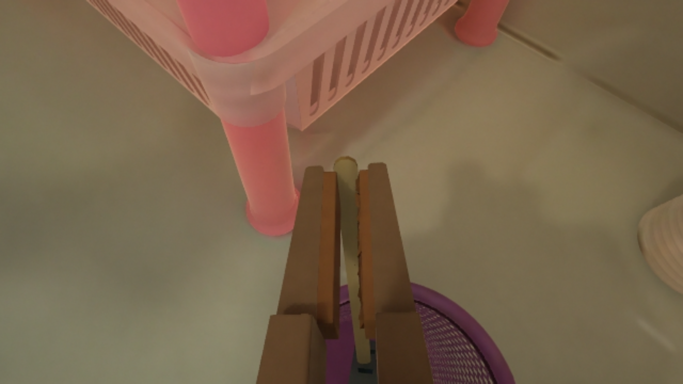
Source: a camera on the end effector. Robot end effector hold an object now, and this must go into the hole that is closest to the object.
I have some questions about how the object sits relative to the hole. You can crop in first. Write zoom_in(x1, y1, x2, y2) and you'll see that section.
zoom_in(320, 274, 430, 384)
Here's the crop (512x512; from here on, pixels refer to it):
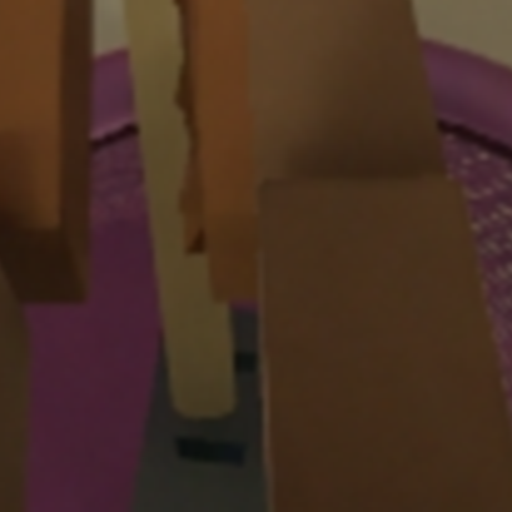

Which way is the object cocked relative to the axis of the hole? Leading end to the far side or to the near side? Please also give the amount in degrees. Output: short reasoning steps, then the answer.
If it were straight, the object would be seen about 37° from end-on
It's seen about 23° from end-on
Its rear end leans 37 - 23 = 14° to the near side, so its leading end points to the far side
=> 14° to the far side

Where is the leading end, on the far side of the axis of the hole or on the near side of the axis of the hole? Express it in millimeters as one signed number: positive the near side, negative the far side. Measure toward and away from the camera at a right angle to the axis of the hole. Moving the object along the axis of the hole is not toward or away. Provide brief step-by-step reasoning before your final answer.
Leading end at [205, 410], hole at [209, 451]
Gap along the axis ≈ 1.7 mm
Pushed straight in, it lands at [206, 422]
Its miss has a component of 28.6 px to the far side
Scale that way ≈ 9.84 px/mm
Offset = 28.6 / 9.84 = 2.9 mm
=> -2.9

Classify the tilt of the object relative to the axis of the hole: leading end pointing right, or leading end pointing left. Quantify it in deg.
0°

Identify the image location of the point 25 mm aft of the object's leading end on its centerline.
[192, 278]

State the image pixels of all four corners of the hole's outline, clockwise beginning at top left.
[175, 436], [246, 444], [243, 465], [171, 458]

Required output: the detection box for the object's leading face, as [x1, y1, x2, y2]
[178, 402, 232, 418]

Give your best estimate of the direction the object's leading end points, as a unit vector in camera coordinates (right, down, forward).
[0.08, 0.76, 0.65]

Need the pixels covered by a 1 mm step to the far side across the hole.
10.0
